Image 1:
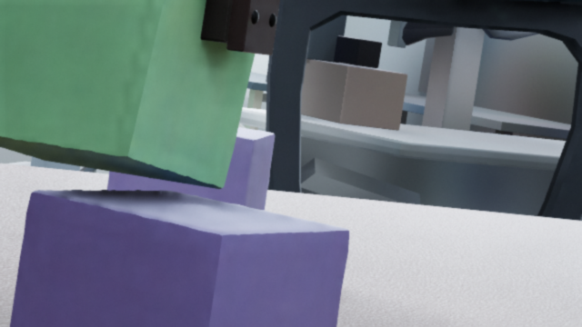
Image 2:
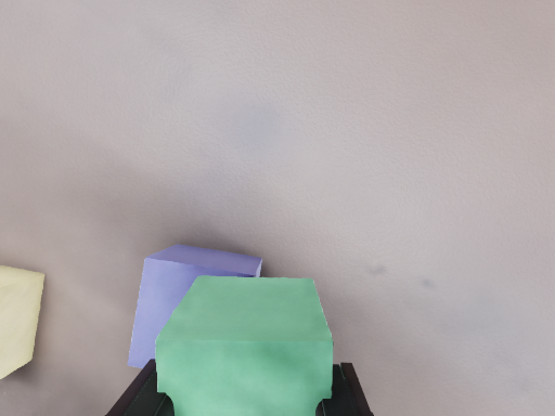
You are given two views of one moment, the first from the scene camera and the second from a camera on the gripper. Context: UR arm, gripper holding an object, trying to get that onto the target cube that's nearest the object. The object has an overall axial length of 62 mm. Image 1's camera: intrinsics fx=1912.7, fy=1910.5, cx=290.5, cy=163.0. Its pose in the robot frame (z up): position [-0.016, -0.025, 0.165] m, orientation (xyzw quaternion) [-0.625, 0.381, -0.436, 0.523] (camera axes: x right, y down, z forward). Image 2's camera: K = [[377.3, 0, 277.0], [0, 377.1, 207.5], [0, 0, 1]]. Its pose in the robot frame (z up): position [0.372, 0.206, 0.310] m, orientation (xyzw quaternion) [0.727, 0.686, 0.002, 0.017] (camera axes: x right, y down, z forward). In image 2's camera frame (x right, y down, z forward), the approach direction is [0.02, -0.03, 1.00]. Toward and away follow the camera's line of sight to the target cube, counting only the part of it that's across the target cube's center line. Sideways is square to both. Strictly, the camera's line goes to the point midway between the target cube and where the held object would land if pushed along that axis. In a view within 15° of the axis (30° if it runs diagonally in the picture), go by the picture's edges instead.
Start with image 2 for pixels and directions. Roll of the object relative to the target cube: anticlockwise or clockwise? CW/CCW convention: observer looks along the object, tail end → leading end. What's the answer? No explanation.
anticlockwise

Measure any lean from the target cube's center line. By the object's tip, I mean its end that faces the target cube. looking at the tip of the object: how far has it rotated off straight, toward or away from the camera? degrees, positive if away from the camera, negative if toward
-7°

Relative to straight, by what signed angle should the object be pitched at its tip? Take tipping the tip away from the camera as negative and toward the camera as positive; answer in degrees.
-7°

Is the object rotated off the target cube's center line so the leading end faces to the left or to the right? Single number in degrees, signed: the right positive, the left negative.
-5

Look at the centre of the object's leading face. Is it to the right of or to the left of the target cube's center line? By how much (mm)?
right, 32.2 mm

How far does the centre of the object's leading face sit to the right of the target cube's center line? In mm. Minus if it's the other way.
32.2

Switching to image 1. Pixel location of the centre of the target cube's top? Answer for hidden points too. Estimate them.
(193, 209)

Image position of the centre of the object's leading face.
(82, 160)

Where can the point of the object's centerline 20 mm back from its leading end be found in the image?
(97, 85)

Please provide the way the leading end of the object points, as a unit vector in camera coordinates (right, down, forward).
[-0.19, 0.98, -0.08]

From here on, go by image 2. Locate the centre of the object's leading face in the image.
(255, 331)

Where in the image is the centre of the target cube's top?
(190, 321)

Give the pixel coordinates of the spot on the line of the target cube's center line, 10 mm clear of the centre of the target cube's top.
(185, 327)

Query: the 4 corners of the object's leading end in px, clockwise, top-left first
(197, 274), (313, 276), (310, 384), (200, 382)

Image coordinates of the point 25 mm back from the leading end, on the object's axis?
(251, 359)

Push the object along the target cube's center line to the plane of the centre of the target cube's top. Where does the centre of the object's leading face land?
(256, 326)

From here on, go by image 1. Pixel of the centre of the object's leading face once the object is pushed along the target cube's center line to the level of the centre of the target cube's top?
(79, 185)

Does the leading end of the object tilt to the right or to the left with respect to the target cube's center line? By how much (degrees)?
left, 3°

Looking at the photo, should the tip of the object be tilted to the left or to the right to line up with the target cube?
To the right.

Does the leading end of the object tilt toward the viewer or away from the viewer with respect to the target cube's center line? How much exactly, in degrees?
toward, 8°

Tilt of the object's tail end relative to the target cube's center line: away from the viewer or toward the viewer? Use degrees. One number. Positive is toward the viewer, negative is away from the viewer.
-8
